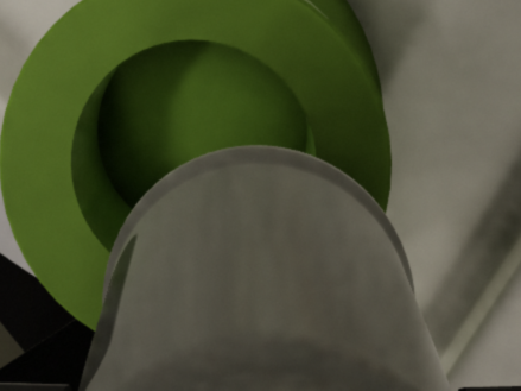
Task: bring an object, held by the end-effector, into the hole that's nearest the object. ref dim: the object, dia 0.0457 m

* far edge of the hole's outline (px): (178, 286)

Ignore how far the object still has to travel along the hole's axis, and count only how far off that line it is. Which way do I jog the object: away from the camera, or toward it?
toward

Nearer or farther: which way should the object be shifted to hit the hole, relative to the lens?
Nearer
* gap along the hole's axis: 0.029 m
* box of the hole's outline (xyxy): [71, 39, 316, 286]
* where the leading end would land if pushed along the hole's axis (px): (256, 224)
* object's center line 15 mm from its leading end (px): (260, 351)
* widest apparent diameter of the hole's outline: 248 px
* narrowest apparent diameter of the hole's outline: 243 px
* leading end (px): (257, 297)
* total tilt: 1°
